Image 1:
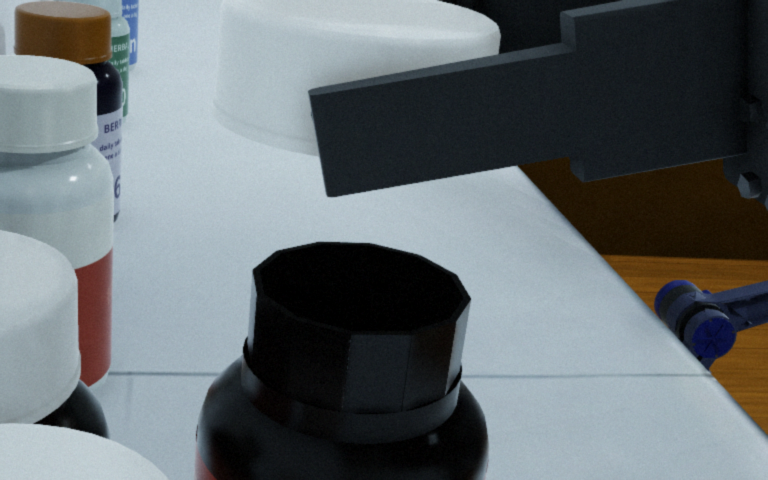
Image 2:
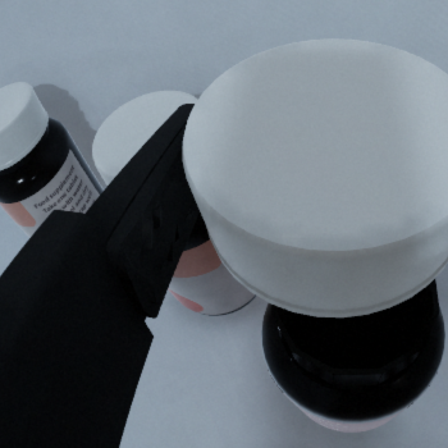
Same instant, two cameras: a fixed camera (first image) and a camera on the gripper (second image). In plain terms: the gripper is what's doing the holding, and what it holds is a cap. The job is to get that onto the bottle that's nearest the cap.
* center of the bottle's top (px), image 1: (361, 284)
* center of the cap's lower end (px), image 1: (351, 119)
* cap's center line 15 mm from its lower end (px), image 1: (360, 33)
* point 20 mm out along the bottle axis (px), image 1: (372, 185)
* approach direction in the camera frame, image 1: [-0.11, 0.92, 0.38]
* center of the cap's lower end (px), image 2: (335, 193)
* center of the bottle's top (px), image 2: (355, 294)
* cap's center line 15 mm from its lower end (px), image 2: (334, 133)
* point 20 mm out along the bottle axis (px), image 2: (357, 256)
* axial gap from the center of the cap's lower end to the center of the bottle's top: 33.5 mm
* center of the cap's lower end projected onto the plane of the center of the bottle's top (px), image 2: (337, 272)
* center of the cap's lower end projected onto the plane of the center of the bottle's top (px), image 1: (333, 293)

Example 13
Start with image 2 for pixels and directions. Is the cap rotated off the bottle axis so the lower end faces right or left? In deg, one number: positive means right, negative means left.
-0.8

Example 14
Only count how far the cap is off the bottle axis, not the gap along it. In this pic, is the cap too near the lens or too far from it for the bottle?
Too far

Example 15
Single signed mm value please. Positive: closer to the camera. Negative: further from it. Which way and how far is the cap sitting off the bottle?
-6.0

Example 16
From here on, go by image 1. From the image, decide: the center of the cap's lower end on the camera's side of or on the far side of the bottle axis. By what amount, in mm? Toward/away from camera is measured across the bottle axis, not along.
camera's side, 5.5 mm

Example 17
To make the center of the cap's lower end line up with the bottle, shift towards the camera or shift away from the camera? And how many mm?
away, 5.5 mm
